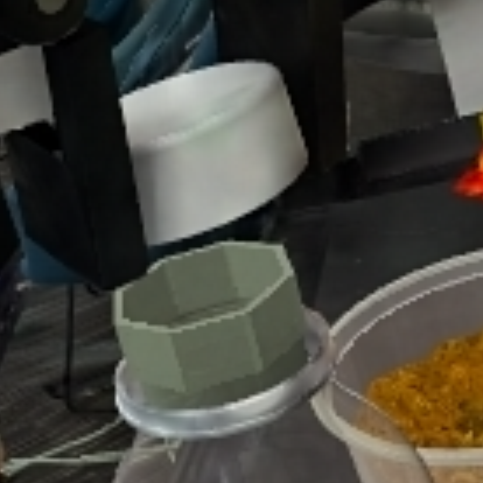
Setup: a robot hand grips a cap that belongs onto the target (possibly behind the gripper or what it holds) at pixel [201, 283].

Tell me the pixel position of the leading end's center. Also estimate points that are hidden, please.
[192, 192]
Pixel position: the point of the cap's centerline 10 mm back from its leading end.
[170, 129]
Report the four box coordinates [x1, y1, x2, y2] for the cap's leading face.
[79, 140, 308, 250]
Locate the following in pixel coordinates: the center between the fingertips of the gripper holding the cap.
[191, 206]
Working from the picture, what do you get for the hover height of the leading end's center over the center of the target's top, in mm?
15.5
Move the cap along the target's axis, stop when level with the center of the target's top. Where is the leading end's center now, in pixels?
[217, 286]
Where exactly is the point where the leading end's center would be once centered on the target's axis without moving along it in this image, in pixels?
[175, 191]
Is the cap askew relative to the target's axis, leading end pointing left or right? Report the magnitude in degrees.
4.1° right
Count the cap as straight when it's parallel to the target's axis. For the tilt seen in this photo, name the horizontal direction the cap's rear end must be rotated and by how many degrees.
Right, 4.1°
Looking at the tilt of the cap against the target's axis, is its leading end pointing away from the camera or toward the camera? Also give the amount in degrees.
1.3° toward
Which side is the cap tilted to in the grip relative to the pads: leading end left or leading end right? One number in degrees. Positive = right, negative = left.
+1.5
